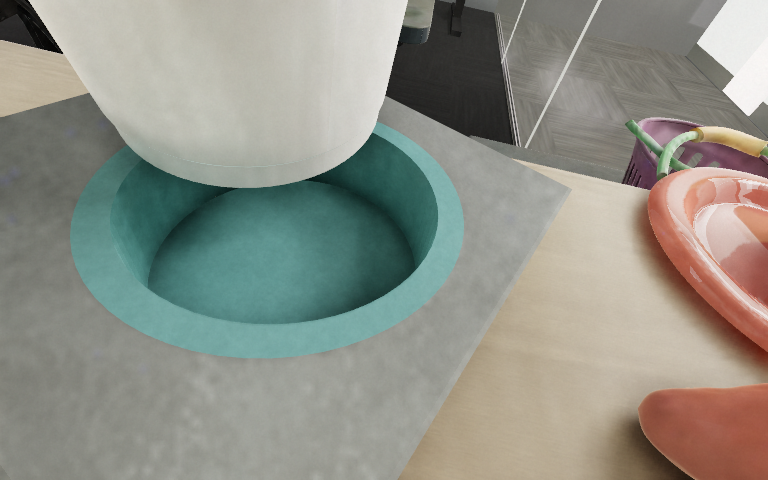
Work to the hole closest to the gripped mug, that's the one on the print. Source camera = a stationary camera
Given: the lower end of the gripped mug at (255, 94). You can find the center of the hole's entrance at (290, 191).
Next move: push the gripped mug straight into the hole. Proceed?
No. Tilt the gripped mug's rear end 2° right and 9° away from the camera, pivoting on its bottom. Shift the gripped mug 0.6 cm right and 3.1 cm toward the camera. Then guide it straight in.
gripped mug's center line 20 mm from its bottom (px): (244, 16)
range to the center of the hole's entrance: 8.9 cm
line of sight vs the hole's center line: 49°
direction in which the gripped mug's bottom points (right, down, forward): [-0.15, 0.54, 0.83]
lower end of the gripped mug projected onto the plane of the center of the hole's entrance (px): (257, 118)
